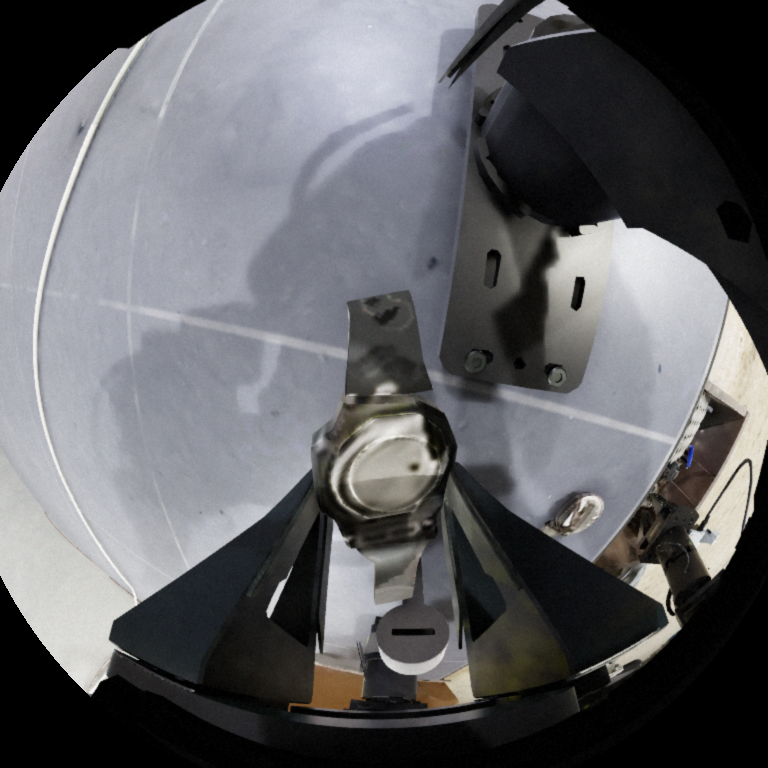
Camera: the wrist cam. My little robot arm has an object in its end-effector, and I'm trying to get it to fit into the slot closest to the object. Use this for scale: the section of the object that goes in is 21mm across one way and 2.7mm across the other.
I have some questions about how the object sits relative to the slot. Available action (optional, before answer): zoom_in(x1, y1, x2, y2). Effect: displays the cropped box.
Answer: zoom_in(300, 480, 470, 650)
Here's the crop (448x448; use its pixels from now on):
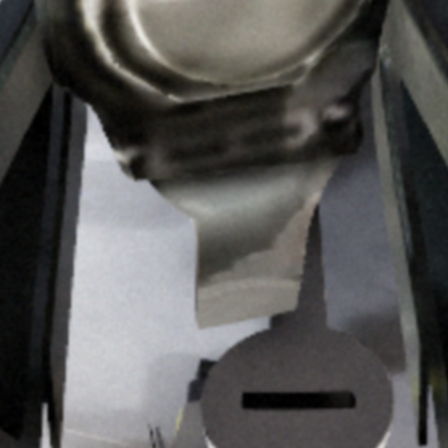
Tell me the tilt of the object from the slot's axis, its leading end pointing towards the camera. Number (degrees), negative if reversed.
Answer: -0.4
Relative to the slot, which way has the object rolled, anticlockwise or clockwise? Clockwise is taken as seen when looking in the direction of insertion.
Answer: Anticlockwise
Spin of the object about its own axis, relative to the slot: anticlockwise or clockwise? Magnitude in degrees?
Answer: 17.2 degrees anticlockwise
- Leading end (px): [247, 317]
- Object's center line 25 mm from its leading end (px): [242, 258]
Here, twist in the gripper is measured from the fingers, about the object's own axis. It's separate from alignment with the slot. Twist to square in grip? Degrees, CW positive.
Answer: +12.4°
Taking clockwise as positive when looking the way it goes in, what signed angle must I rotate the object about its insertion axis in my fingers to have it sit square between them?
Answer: 12.4°
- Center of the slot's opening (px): [297, 400]
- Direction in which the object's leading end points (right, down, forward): [0.05, 0.93, 0.35]
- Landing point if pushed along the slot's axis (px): [248, 332]
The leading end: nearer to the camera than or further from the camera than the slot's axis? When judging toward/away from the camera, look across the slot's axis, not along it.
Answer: Further
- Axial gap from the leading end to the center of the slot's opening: 7 mm
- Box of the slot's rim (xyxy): [239, 390, 355, 409]
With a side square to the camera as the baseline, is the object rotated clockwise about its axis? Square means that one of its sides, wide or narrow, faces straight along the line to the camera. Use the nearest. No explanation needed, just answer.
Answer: No
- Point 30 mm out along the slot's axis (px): [299, 341]
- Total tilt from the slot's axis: 0.5 degrees
